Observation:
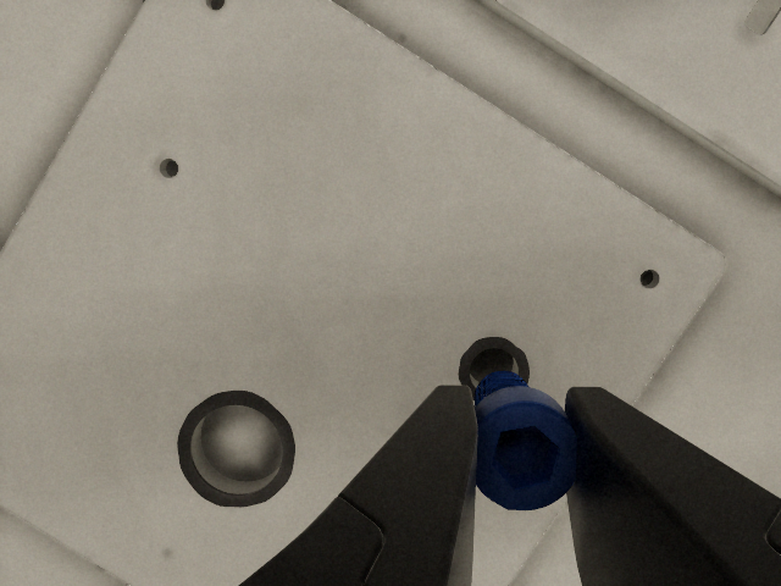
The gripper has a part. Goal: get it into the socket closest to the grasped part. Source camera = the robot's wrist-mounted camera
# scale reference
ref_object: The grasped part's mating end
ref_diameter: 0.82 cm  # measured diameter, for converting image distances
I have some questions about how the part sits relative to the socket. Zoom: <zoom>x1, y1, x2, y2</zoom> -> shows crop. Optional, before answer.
<zoom>380, 280, 570, 470</zoom>
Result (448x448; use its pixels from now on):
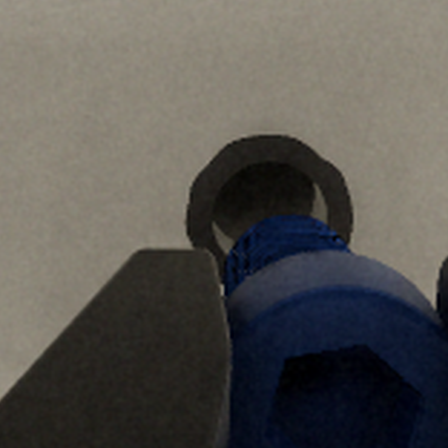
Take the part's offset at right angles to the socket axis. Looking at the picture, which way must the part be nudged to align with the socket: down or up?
Down
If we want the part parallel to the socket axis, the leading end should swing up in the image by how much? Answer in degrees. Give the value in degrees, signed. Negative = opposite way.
0
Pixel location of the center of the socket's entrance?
[269, 218]
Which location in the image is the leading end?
[288, 277]
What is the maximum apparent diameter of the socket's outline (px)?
116
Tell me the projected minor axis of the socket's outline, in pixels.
112
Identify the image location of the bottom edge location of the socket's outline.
[268, 275]
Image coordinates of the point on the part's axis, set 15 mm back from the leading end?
[313, 342]
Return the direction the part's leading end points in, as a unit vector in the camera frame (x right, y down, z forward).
[0.03, -0.12, 0.99]
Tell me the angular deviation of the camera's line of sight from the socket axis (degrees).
12
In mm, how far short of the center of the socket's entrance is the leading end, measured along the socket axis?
Hard to tell from nearly end-on: probably 20 to 37 mm. A look from the side would help.
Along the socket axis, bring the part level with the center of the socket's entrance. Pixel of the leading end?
[250, 175]
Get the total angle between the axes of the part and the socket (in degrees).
0
